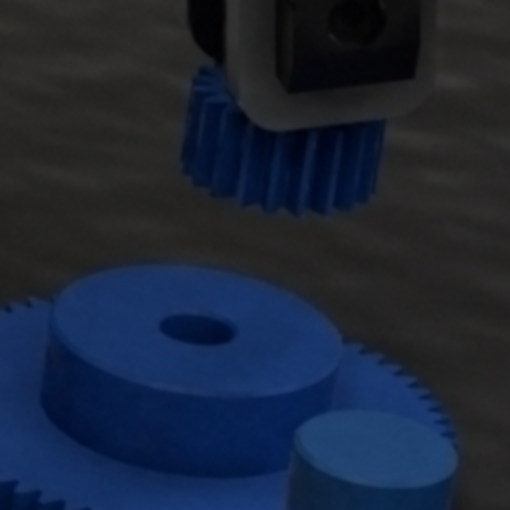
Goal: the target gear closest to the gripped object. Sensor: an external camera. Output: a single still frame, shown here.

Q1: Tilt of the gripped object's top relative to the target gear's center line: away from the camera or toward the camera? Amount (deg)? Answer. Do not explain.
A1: away, 1°
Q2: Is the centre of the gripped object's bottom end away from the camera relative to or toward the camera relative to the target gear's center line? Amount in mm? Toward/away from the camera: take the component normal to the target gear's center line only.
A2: away, 5.4 mm
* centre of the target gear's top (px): (196, 326)
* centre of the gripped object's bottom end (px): (277, 177)
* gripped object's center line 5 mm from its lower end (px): (283, 135)
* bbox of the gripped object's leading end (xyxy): [180, 138, 375, 217]
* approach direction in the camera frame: [-0.12, 0.91, 0.40]
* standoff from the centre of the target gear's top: 16.9 mm
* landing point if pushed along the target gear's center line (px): (257, 314)
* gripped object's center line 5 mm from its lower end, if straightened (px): (283, 135)
